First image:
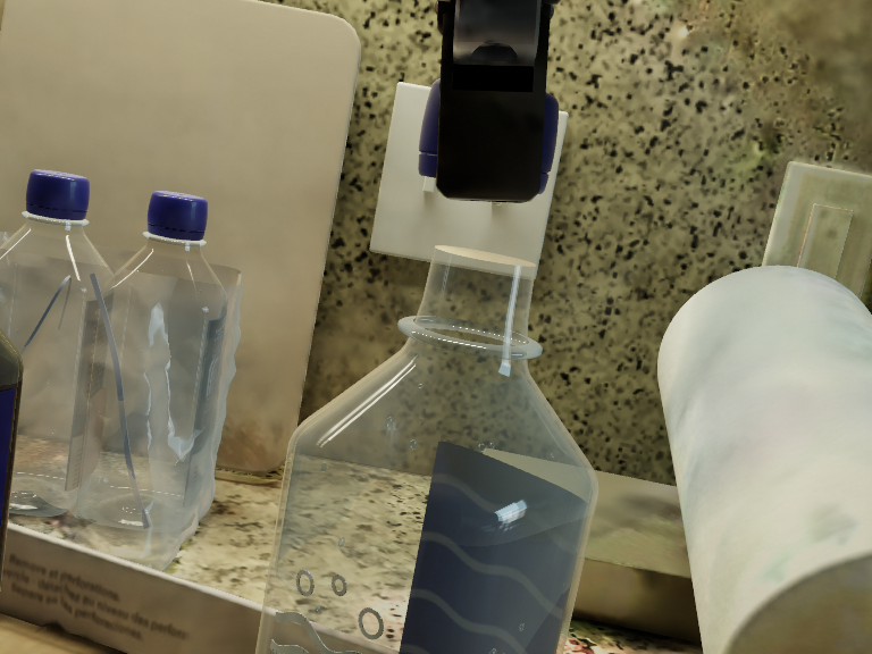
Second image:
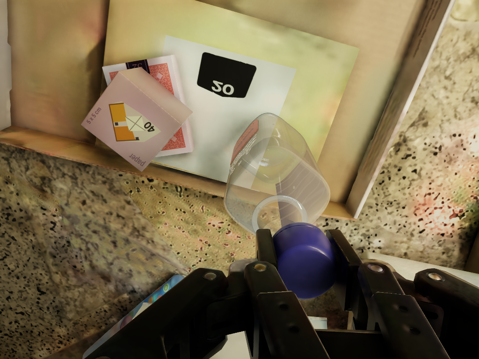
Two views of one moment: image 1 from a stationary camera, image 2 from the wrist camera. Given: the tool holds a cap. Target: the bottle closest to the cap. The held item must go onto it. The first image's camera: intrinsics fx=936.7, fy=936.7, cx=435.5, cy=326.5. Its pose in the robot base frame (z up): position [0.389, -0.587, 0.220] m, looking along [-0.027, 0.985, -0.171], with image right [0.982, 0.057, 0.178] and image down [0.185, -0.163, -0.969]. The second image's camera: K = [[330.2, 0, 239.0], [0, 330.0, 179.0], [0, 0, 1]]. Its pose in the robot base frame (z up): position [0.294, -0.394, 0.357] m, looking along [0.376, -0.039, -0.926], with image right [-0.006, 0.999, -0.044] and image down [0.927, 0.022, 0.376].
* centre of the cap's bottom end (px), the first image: (480,184)
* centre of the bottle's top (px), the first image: (485,255)
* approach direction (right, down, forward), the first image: [-0.18, 0.97, 0.17]
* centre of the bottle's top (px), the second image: (281,237)
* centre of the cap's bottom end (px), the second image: (298,247)
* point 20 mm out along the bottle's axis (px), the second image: (284,259)
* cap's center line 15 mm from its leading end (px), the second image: (303,265)
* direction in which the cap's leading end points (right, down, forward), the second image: [0.02, -0.35, 0.94]
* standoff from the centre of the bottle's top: 15.0 mm
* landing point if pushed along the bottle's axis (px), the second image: (294,231)
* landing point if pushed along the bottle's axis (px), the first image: (468,249)

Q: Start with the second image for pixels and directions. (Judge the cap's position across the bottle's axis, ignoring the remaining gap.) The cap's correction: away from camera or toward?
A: Away from the camera.

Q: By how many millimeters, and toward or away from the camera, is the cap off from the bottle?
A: 2.5 mm toward the camera.

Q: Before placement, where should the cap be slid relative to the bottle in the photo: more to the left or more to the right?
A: It should be slid more to the left.

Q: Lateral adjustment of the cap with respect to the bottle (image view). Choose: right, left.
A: Left

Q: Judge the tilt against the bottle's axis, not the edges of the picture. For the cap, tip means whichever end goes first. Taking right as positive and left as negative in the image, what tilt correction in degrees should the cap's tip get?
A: 1.7°

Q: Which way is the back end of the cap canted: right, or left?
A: It's canted right.

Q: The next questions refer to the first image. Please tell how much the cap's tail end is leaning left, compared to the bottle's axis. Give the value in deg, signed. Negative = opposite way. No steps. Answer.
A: 1.4
